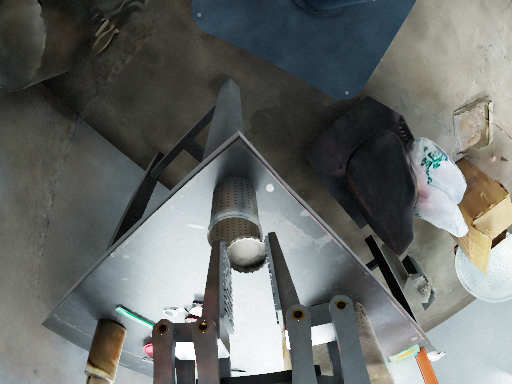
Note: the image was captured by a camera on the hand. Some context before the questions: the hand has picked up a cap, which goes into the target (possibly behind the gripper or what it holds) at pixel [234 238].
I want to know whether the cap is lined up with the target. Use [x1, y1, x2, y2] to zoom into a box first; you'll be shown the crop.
[170, 170, 310, 310]
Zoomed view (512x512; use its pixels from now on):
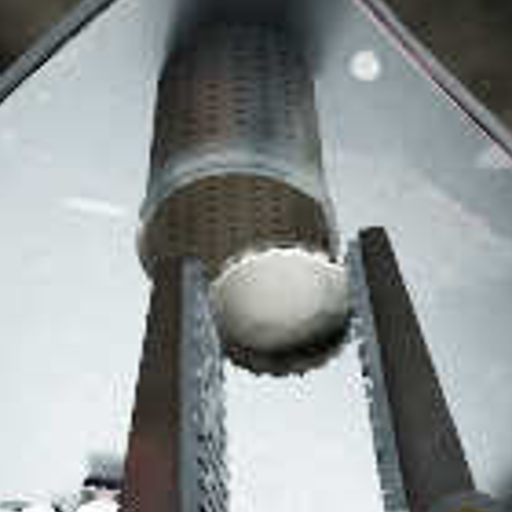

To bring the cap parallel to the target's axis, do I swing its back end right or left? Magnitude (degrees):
0.4 deg right

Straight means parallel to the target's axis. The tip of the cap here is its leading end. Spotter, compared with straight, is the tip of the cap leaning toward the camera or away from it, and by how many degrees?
Away from the camera, 8.4°

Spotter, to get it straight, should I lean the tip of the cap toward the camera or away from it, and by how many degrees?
Toward the camera, 8.4°

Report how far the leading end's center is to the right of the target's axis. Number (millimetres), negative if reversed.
7.5
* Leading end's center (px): (280, 295)
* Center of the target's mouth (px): (237, 249)
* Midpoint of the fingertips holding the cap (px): (281, 301)
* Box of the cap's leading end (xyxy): [209, 236, 351, 349]
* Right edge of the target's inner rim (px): (337, 245)
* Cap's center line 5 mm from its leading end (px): (282, 313)
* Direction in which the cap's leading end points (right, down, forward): [-0.07, -0.42, 0.90]
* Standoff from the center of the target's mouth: 10.8 mm
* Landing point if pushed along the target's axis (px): (278, 253)
